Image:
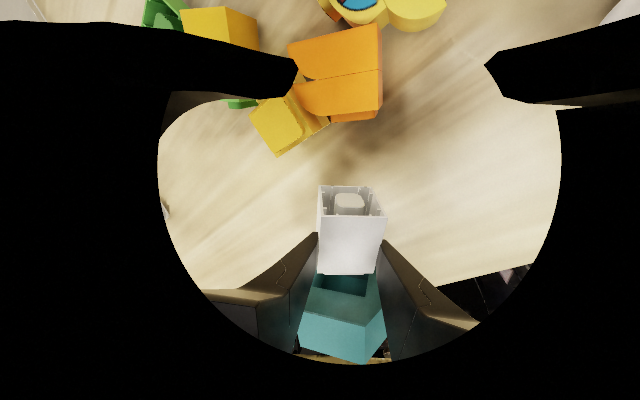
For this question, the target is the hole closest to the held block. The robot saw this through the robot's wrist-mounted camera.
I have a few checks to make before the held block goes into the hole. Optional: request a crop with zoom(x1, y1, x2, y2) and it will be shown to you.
zoom(290, 180, 440, 330)
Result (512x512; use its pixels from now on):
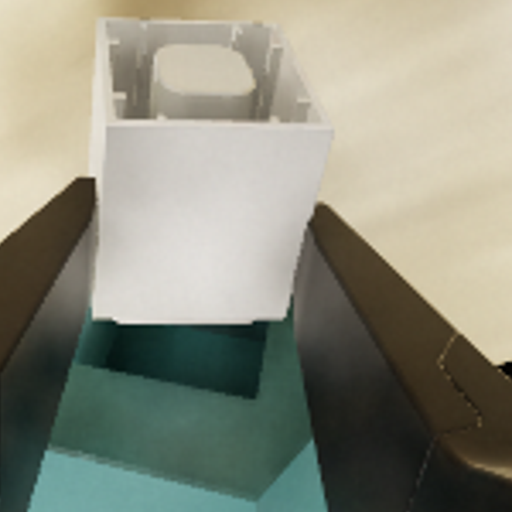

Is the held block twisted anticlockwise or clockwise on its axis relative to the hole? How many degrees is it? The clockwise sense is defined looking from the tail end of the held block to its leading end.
20° anticlockwise

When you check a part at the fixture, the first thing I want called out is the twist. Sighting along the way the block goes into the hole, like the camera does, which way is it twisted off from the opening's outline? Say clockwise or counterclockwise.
counterclockwise

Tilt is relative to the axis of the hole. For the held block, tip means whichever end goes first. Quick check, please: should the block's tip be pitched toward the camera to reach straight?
Yes

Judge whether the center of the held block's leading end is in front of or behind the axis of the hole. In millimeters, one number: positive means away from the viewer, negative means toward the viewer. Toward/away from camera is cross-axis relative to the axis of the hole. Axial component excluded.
+0.1

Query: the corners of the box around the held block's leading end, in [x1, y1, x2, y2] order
[100, 216, 261, 326]

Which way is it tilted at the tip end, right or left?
left

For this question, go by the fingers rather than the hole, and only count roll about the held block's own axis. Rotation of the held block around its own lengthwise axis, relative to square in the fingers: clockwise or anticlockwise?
anticlockwise

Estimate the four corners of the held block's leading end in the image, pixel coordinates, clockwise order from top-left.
[100, 216], [232, 218], [261, 326], [106, 325]

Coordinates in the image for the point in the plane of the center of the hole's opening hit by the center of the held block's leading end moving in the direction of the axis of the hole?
[176, 303]

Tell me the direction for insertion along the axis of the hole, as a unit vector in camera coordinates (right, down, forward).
[0.09, 0.88, 0.46]

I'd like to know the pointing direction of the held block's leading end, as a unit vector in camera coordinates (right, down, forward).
[-0.05, 0.86, 0.51]

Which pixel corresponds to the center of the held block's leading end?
[174, 267]

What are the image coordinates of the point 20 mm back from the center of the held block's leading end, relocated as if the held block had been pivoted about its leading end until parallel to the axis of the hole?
[169, 178]

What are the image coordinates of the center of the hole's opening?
[174, 303]

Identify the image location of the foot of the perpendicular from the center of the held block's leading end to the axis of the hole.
[172, 267]

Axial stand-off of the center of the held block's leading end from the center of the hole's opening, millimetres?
8.9 mm

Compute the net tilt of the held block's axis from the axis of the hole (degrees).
9
